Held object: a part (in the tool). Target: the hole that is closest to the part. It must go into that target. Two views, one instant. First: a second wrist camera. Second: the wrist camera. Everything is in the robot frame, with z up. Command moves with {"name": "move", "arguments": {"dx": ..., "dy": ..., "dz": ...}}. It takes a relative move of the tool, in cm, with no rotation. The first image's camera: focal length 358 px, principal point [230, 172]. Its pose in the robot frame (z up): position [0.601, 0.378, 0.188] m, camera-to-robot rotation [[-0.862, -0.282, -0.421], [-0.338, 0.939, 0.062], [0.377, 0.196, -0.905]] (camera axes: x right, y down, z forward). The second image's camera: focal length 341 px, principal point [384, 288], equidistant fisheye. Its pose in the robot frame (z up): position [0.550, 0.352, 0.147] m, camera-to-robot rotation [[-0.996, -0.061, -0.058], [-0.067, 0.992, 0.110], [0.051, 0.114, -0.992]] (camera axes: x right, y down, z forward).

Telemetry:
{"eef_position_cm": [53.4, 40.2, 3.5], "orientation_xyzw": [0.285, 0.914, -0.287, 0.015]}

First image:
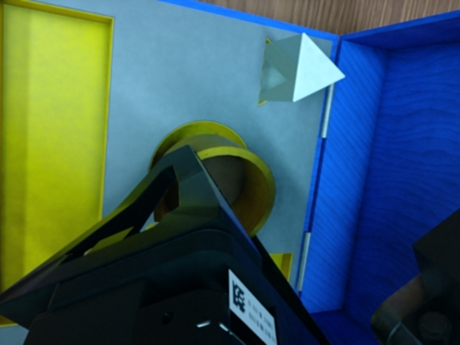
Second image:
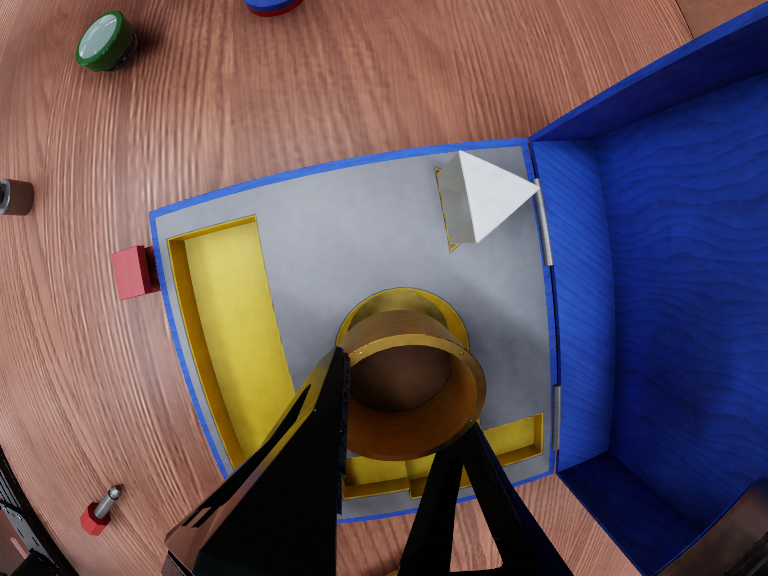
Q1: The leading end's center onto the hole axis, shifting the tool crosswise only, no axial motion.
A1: {"name": "move", "arguments": {"dx": -0.4, "dy": -0.1, "dz": 0.0}}
